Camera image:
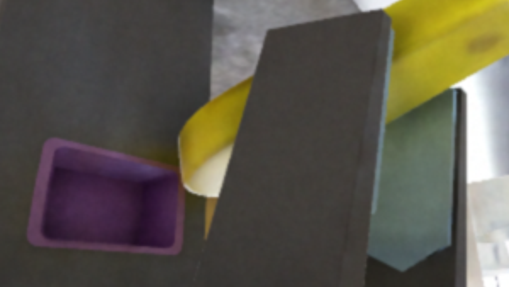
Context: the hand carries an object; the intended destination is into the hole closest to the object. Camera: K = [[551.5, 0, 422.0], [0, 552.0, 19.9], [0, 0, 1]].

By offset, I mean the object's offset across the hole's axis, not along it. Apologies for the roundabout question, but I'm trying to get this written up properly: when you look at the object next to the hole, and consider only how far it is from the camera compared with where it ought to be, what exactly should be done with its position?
Move it closer to the camera
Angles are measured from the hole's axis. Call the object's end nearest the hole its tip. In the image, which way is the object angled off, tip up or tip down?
Tip down
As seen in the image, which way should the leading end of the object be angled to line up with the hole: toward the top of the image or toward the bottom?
top
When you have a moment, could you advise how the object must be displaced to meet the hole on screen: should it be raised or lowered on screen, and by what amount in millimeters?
Lowered, 0.7 mm
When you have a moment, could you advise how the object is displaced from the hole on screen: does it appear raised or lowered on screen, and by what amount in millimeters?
Raised, 0.7 mm
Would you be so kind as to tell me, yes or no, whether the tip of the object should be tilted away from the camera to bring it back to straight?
Yes
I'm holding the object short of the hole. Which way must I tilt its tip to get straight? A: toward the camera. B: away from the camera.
B
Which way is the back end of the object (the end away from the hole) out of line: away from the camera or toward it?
Away from the camera
